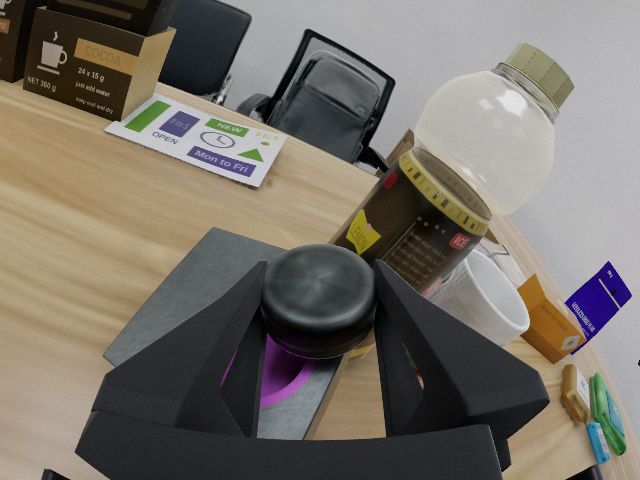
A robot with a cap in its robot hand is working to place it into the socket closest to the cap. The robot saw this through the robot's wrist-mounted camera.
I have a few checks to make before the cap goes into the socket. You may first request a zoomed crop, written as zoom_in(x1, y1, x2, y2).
zoom_in(140, 100, 520, 480)
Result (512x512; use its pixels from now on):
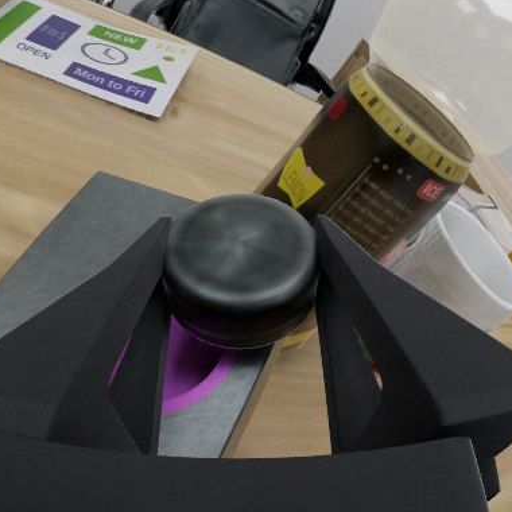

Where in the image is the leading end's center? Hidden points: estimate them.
(241, 285)

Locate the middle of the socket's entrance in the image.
(149, 328)

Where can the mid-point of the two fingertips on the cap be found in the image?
(243, 232)

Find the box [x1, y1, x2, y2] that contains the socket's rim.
[75, 265, 227, 402]

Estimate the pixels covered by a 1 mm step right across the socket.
3.3

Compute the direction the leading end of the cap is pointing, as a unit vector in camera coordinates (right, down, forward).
[0.01, 0.78, 0.63]

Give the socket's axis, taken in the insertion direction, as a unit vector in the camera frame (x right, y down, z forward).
[0.03, 0.72, 0.69]

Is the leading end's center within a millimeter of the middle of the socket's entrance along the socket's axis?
no

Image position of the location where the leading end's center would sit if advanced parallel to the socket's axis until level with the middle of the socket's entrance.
(242, 304)

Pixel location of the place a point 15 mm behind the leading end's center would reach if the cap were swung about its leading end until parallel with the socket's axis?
(239, 252)

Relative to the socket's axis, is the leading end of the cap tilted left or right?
left

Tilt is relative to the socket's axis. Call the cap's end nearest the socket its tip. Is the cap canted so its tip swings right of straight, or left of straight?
Left

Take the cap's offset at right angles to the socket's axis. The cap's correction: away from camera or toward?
Toward the camera.

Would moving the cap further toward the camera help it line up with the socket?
Yes

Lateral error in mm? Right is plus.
28.5 mm

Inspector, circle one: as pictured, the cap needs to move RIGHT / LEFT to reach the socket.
Left

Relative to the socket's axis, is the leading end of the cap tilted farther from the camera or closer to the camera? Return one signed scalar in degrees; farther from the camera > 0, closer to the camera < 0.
-4.5

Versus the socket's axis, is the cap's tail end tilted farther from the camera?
yes

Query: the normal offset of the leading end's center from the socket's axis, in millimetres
28.5 mm
